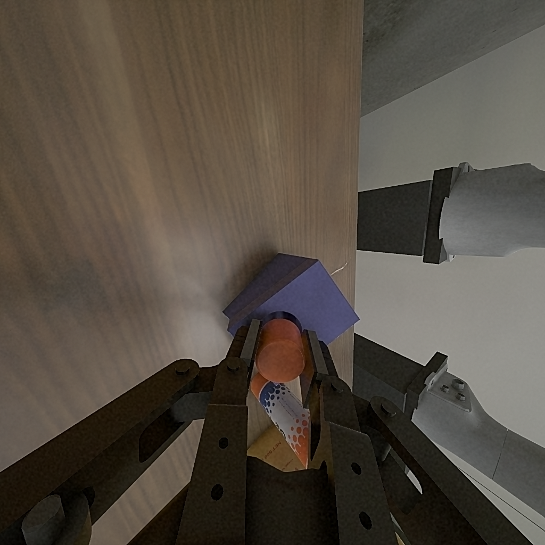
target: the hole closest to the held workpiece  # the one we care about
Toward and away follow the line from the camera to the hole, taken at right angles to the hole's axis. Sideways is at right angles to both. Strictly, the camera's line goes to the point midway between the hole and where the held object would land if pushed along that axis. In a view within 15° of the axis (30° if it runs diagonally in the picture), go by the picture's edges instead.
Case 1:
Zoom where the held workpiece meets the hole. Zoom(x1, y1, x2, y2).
zoom(230, 270, 330, 370)
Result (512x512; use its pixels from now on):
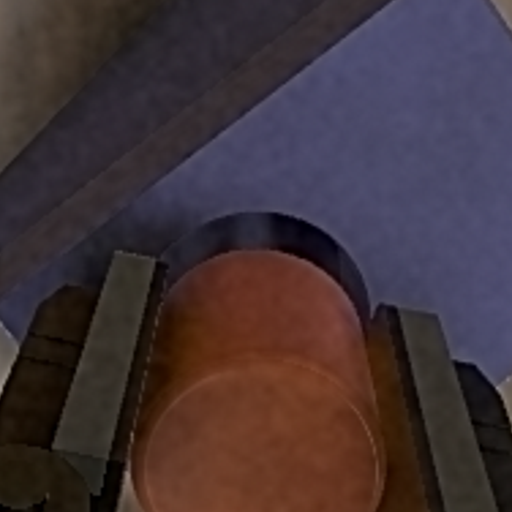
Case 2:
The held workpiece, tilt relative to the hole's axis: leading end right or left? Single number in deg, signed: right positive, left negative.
11
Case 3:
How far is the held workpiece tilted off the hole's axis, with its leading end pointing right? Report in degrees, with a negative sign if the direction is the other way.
11
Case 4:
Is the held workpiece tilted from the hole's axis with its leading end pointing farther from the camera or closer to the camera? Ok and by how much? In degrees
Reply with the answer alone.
closer, 1 deg
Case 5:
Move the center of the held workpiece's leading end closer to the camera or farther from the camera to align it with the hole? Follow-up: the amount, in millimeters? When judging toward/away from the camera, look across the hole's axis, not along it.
closer, 0.3 mm
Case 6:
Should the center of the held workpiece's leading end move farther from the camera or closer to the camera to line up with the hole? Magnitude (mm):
closer, 0.3 mm
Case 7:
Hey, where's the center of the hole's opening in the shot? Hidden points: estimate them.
x=252, y=330
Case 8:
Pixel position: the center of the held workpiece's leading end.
x=256, y=347
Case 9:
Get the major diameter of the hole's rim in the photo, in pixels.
247 px
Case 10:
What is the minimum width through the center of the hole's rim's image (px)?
227 px
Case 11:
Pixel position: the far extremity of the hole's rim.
x=292, y=434
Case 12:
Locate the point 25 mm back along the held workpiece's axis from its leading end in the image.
x=257, y=476
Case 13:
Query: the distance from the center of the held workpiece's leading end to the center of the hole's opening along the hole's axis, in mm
4.2 mm
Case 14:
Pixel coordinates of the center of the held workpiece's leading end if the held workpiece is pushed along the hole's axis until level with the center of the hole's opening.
x=251, y=332
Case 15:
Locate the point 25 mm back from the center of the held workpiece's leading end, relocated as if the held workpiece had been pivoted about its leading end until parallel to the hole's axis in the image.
x=299, y=458
